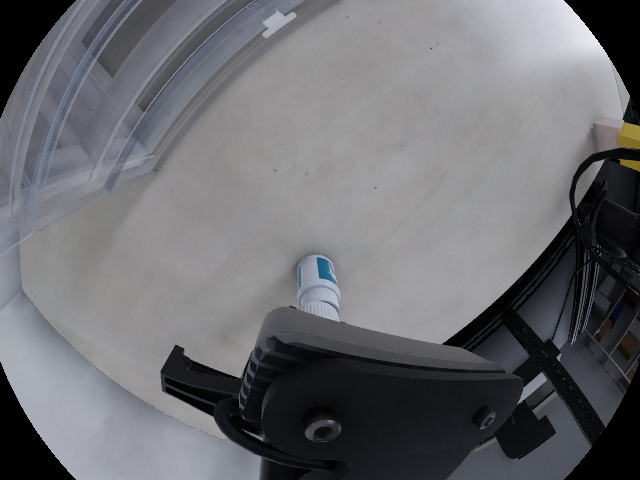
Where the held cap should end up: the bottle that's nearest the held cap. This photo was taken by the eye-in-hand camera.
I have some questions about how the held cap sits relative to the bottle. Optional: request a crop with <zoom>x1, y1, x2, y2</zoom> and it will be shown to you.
<zoom>280, 270, 380, 370</zoom>
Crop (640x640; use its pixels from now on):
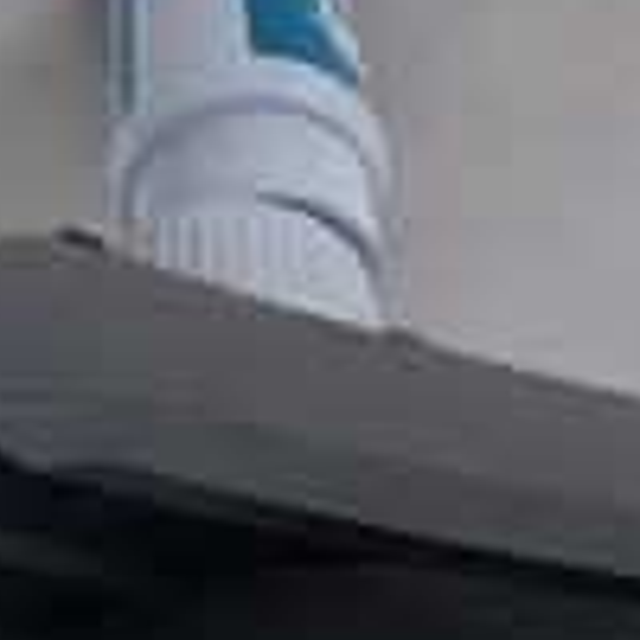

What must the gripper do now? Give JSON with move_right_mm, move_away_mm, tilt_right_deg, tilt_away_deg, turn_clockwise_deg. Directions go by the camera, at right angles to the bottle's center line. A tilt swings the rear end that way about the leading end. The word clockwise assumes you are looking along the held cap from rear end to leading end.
{"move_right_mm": 4.3, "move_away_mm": -2.0, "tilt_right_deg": 0, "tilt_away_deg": 3, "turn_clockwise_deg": 0}
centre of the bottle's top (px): (260, 288)
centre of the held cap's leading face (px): (228, 311)
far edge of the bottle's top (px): (268, 373)
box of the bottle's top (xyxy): [135, 193, 385, 372]
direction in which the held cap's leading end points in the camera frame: [-0.07, -0.37, 0.93]
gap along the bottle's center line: 1.4 mm
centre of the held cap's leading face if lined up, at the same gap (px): (261, 296)
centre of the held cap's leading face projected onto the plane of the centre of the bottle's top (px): (227, 303)
